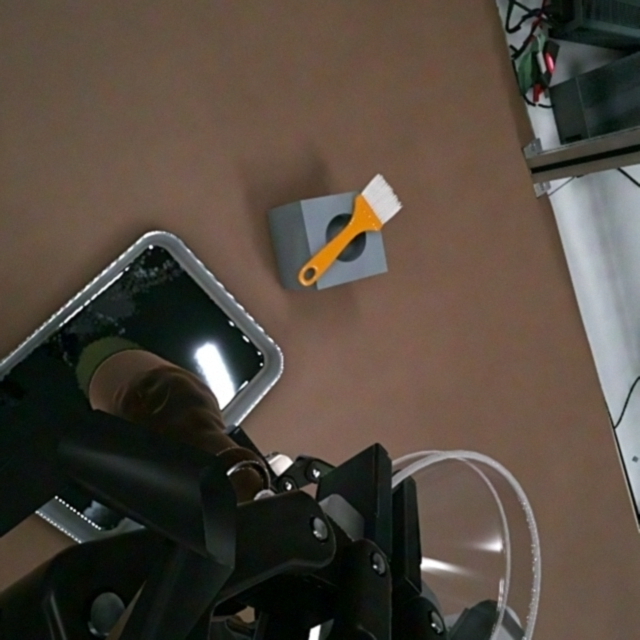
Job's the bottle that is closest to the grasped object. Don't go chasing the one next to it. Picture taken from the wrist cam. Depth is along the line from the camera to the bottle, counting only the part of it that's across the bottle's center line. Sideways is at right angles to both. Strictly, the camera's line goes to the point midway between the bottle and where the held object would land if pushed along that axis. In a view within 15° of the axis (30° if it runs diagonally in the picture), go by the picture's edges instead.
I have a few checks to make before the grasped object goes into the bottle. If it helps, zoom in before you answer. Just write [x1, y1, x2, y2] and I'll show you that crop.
[200, 440, 300, 540]
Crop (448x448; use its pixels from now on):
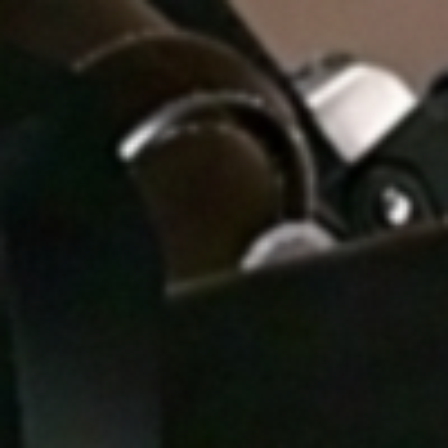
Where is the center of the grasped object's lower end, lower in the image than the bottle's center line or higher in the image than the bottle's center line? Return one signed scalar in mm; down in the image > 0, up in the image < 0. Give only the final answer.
-0.7
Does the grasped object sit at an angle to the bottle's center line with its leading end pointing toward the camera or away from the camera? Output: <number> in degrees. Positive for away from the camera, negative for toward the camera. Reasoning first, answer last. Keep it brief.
Leading end at (286, 280)
10 mm back along its center line: (333, 311)
If it were straight, that would be at (326, 316)
The difference has a component of 2.7 px away from the camera
At about 8.32 px/mm, that's 2.7 / 8.32 = 0.3 mm
Its back end leans asin(0.3 / 10) = 2° that way, so its leading end points toward the camera
Answer: -2
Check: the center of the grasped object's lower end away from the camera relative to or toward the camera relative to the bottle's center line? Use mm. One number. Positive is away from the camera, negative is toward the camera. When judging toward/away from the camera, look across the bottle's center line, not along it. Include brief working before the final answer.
Leading end at (286, 280), bottle at (201, 213)
Gap along the axis ≈ 22.3 mm
Pushed straight in, it lands at (206, 209)
Its miss has a component of 1.5 px away from the camera
Scale that way ≈ 7.69 px/mm
Offset = 1.5 / 7.69 = 0.2 mm
Answer: +0.2
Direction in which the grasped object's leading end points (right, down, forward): [-0.57, -0.03, 0.82]
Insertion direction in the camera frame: [-0.50, -0.06, 0.87]
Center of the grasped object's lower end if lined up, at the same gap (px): (280, 285)
